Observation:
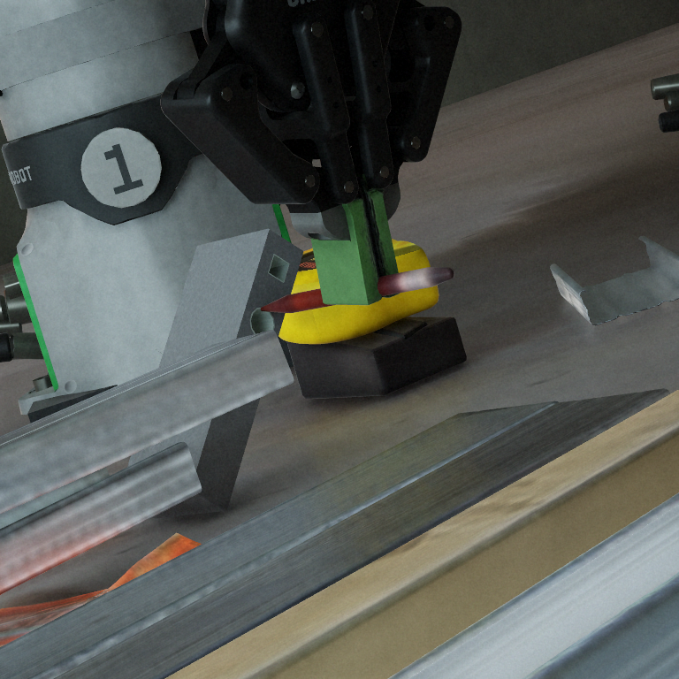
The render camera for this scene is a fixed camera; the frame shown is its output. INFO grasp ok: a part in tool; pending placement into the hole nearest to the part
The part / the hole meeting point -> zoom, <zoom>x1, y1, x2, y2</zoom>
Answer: <zoom>230, 260, 330, 360</zoom>
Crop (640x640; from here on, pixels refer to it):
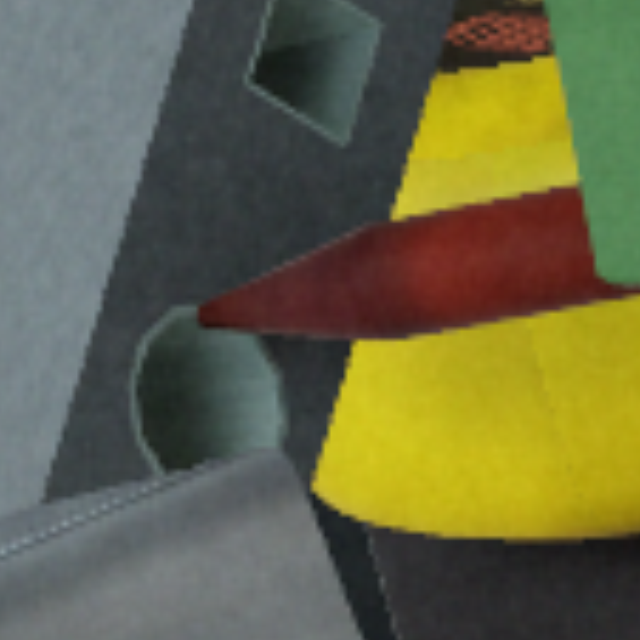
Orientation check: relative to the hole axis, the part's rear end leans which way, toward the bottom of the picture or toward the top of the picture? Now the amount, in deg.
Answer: 0°
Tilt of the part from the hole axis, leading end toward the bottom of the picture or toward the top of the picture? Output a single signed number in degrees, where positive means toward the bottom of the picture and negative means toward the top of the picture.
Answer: 0
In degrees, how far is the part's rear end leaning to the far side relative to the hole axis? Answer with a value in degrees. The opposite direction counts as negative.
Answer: -1
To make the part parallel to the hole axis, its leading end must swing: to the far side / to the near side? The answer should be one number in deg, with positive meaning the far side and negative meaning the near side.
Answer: -1
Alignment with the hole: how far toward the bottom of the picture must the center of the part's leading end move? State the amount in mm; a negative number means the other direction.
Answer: 5
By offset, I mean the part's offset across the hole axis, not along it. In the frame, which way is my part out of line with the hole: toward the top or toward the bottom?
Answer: top
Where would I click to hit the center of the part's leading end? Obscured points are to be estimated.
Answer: (201, 317)
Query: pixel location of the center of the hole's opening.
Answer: (208, 405)
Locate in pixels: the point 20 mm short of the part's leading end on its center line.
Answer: (416, 276)
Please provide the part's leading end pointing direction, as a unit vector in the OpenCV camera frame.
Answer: [-0.65, 0.11, 0.75]
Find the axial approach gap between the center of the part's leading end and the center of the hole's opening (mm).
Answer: 0
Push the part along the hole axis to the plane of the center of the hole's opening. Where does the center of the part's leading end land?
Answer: (200, 317)
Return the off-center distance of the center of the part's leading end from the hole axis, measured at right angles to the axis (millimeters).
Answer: 5
